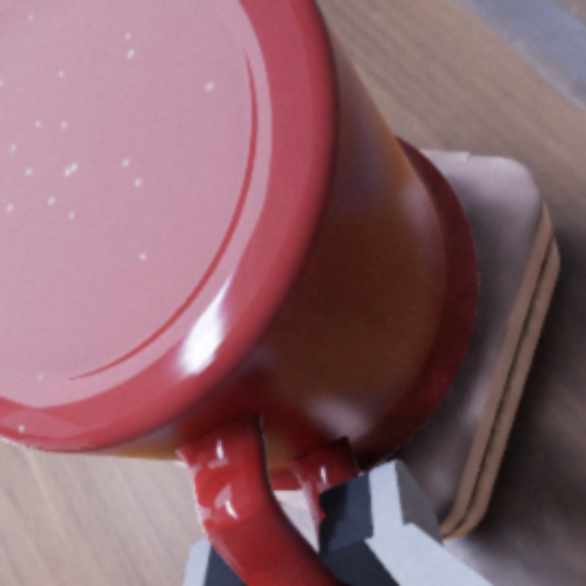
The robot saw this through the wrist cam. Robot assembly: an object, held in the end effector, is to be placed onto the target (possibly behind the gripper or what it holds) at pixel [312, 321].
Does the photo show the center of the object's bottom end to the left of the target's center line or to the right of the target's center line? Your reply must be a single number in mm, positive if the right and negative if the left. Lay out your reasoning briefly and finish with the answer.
Leading end at [286, 305], target at [312, 321]
Gap along the axis ≈ 15.3 mm
Pushed straight on, it lands at [311, 321]
Its miss has a component of 1.0 px to the left
Scale that way ≈ 3.42 px/mm
Offset = 1.0 / 3.42 = 0.3 mm
=> -0.3
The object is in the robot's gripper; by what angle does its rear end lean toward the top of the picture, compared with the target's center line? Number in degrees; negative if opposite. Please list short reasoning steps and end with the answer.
Leading end at [286, 305]
50 mm back along its center line: [176, 238]
If it were straight, that would be at [166, 226]
The difference has a component of 14.7 px toward the bottom of the picture
At about 5.12 px/mm, that's 14.7 / 5.12 = 2.9 mm
Its rear end leans asin(2.9 / 50) = 3° that way, so its leading end points toward the top of the picture
=> -3
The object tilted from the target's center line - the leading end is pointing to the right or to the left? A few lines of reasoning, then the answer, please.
Leading end at [286, 305]
50 mm back along its center line: [176, 238]
If it were straight, that would be at [166, 226]
The difference has a component of 10.4 px to the right
At about 4.54 px/mm, that's 10.4 / 4.54 = 2.3 mm
Its rear end leans asin(2.3 / 50) = 3° that way, so its leading end points to the left
=> Left
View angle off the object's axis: 28°
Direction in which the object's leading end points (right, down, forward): [0.43, 0.06, 0.90]
